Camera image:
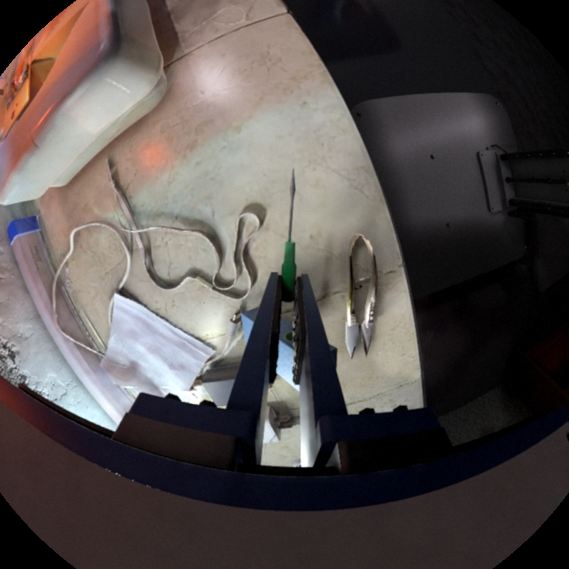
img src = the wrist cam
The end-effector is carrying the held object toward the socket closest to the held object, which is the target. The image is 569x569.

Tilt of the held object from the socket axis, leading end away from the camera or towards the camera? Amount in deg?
towards, 0.9°

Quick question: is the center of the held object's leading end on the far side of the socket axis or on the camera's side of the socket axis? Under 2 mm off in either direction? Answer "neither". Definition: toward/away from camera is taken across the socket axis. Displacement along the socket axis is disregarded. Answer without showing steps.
camera's side

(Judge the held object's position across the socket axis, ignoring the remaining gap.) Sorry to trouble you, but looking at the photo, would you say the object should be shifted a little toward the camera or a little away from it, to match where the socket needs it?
away

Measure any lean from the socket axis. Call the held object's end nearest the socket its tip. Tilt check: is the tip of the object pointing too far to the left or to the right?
left

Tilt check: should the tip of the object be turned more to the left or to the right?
right

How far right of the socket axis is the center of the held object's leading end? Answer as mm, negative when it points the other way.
-2.6

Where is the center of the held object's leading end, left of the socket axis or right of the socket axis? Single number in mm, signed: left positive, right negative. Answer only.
2.6
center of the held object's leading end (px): (287, 300)
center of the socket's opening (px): (294, 336)
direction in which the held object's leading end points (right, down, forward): [-0.04, 0.95, 0.31]
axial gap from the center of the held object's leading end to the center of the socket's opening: 26.0 mm
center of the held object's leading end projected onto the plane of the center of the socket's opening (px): (290, 341)
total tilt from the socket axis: 6.6°
